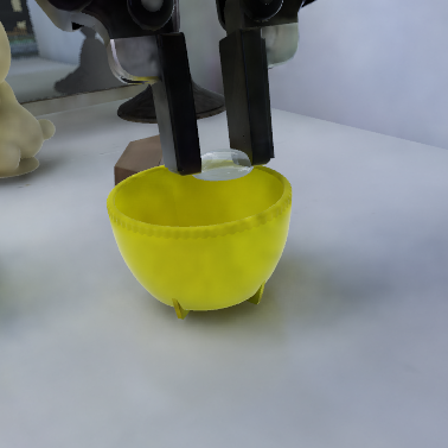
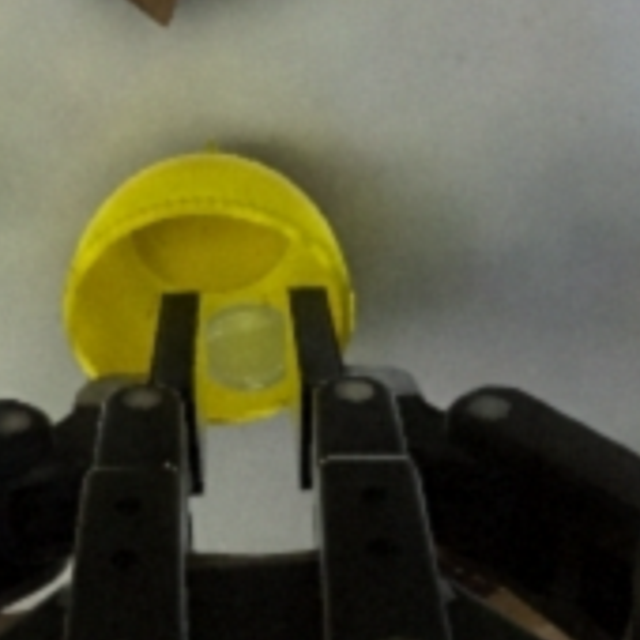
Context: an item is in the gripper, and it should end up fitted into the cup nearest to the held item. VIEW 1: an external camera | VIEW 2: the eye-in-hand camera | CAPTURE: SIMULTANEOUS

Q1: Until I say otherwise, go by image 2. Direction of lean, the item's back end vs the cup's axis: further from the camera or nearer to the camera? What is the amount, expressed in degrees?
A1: 6° nearer
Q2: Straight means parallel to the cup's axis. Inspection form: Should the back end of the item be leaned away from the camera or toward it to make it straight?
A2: The back end should be leaned 6° away from the camera.
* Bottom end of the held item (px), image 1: (222, 174)
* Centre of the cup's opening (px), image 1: (198, 188)
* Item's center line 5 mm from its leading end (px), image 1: (221, 158)
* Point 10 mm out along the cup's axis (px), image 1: (196, 157)
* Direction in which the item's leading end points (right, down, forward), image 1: [0.08, 0.89, 0.45]
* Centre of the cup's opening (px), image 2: (208, 326)
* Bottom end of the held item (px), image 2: (247, 340)
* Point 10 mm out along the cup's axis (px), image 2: (207, 361)
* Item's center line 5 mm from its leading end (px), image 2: (248, 355)
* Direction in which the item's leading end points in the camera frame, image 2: [-0.07, -0.44, 0.89]
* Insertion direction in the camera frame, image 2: [-0.06, -0.54, 0.84]
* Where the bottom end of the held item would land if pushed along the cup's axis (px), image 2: (247, 328)
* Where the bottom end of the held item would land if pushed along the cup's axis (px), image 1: (223, 185)
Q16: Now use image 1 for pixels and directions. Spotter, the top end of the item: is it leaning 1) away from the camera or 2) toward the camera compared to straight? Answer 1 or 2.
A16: 1
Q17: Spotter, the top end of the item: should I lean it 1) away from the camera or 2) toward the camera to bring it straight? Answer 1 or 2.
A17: 2
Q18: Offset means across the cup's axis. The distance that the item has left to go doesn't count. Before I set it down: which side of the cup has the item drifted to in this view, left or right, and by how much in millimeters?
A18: Right, 7.7 millimeters
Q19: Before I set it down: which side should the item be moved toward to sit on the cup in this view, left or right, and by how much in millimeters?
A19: Left, 7.7 millimeters
